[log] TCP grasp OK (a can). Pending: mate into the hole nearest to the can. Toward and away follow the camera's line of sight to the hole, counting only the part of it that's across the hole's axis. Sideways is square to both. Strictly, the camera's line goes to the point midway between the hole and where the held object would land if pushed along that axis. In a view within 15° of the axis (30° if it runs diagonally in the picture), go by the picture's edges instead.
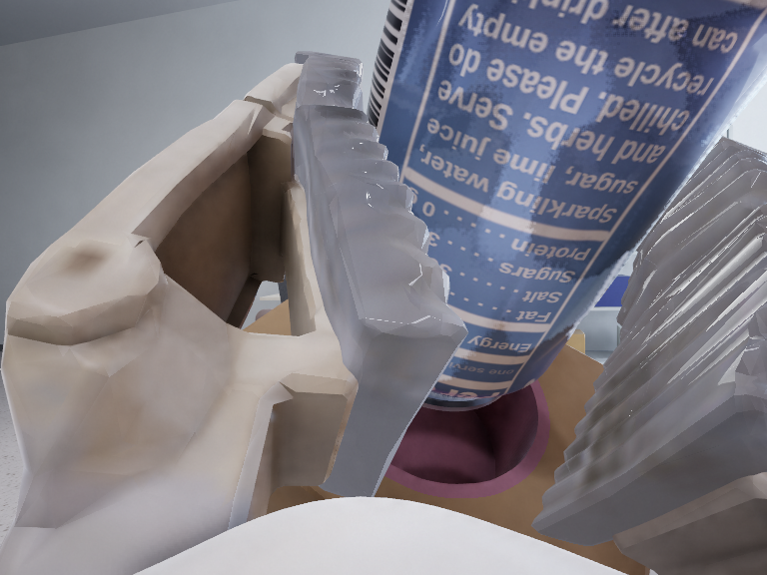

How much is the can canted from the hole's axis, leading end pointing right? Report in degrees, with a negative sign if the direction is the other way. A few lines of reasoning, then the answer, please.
Leading end at (430, 335)
50 mm back along its center line: (492, 191)
If it were straight, that would be at (489, 190)
The difference has a component of 2.7 px right
At about 4.29 px/mm, that's 2.7 / 4.29 = 0.6 mm
Its rear end leans asin(0.6 / 50) = 1° that way, so its leading end points left
Final answer: -1
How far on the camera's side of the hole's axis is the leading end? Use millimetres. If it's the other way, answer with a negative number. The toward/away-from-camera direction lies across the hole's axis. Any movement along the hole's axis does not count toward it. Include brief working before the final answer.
Leading end at (430, 335), hole at (434, 378)
Gap along the axis ≈ 13.5 mm
Pushed straight in, it lands at (418, 364)
Its miss has a component of 6.6 px away from the camera
Scale that way ≈ 2.28 px/mm
Offset = 6.6 / 2.28 = 2.9 mm
Final answer: -2.9
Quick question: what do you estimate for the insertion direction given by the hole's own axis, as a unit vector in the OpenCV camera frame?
[-0.21, 0.75, 0.62]
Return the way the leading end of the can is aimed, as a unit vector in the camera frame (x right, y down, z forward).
[-0.23, 0.75, 0.62]
